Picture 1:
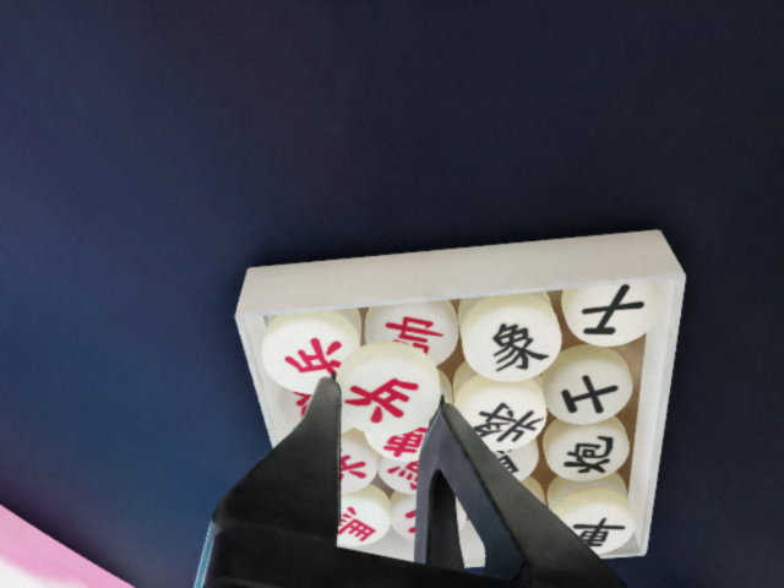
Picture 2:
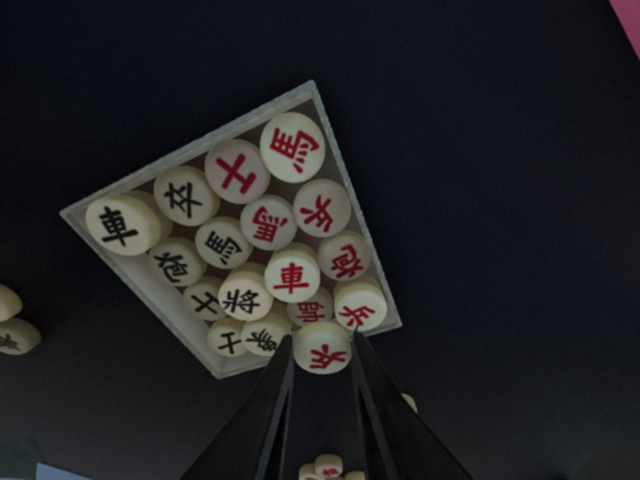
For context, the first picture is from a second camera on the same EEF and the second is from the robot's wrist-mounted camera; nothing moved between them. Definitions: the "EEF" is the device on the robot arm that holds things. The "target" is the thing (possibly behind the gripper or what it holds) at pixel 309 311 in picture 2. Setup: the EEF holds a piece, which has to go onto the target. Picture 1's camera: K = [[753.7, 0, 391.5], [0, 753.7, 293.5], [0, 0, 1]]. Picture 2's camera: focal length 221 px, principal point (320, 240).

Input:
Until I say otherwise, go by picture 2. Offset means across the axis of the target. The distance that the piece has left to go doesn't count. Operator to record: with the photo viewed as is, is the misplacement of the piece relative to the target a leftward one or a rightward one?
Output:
Rightward
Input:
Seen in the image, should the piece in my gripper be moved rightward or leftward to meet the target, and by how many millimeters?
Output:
Leftward, 7 mm
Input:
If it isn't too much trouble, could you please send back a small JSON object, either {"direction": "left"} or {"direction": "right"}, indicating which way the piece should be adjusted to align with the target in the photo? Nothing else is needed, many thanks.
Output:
{"direction": "left"}
